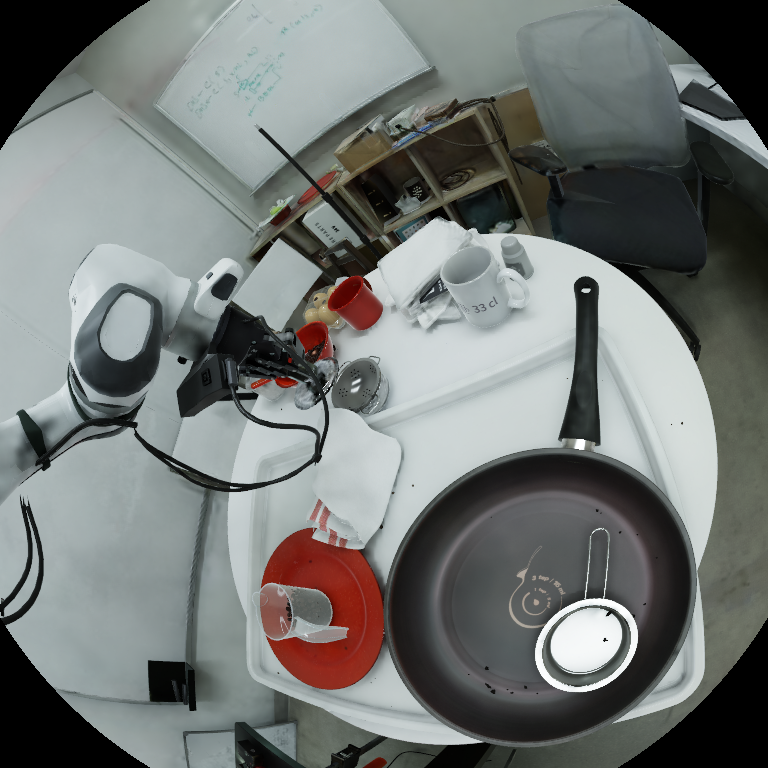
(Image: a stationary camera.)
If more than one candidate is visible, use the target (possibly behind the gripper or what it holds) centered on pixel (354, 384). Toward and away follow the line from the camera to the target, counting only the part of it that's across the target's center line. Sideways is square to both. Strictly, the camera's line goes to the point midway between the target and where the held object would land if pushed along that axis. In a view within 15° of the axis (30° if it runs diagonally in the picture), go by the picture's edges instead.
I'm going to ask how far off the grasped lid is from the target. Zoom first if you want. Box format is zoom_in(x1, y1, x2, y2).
zoom_in(290, 310, 430, 450)
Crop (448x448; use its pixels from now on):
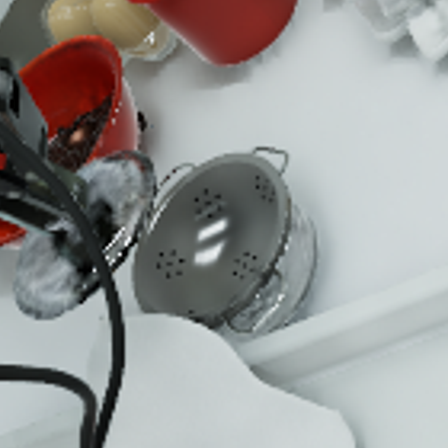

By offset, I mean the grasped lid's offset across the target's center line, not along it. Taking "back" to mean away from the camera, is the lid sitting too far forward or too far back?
too far back

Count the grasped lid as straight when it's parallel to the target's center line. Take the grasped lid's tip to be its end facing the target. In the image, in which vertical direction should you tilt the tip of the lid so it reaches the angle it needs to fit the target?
Up

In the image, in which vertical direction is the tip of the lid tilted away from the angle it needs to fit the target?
Down

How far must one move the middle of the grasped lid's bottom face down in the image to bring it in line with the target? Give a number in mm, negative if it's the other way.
-32.9

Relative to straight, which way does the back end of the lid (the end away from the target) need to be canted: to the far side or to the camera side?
Camera side

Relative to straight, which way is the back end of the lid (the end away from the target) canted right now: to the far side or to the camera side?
Far side

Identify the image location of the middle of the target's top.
(205, 236)

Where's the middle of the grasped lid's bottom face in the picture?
(82, 233)

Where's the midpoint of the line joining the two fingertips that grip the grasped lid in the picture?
(69, 209)

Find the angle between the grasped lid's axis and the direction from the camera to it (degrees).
62 deg

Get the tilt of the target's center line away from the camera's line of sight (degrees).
51 deg

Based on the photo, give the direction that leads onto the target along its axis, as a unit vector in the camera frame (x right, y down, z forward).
[0.56, 0.46, 0.69]

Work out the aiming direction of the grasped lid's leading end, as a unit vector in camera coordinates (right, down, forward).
[0.59, 0.54, 0.61]

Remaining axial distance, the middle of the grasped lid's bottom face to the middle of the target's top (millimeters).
53.1 mm

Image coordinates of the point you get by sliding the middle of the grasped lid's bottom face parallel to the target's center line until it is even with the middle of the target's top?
(154, 280)
